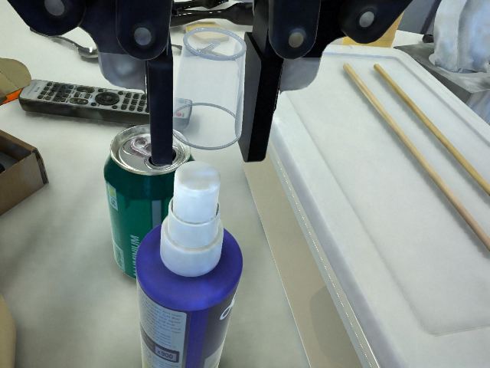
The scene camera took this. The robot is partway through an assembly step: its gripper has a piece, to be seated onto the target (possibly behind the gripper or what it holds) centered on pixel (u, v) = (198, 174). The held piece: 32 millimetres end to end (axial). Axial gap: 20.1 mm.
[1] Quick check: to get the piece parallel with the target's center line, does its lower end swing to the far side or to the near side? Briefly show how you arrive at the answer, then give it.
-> Lower end at (205, 126)
30 mm back along its center line: (214, 46)
If it were straight, that would be at (213, 43)
The difference has a component of 2.9 px to the near side
At about 1.37 px/mm, that's 2.9 / 1.37 = 2.1 mm
Its upper end leans asin(2.1 / 30) = 4° that way, so its lower end points to the far side
=> Near side

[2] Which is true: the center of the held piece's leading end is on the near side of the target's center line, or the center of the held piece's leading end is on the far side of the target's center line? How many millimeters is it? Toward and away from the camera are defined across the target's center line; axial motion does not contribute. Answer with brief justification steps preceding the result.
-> Lower end at (205, 126), target at (198, 174)
Gap along the axis ≈ 20.1 mm
Pushed straight on, it lands at (201, 169)
Its miss has a component of 5.6 px to the far side
Scale that way ≈ 1.71 px/mm
Offset = 5.6 / 1.71 = 3.3 mm
=> Far side, 3.3 mm
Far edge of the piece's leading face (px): (207, 104)
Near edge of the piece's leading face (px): (203, 150)
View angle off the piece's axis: 52°
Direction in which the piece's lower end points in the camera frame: [-0.16, 0.68, 0.71]
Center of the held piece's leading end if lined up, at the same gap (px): (201, 131)
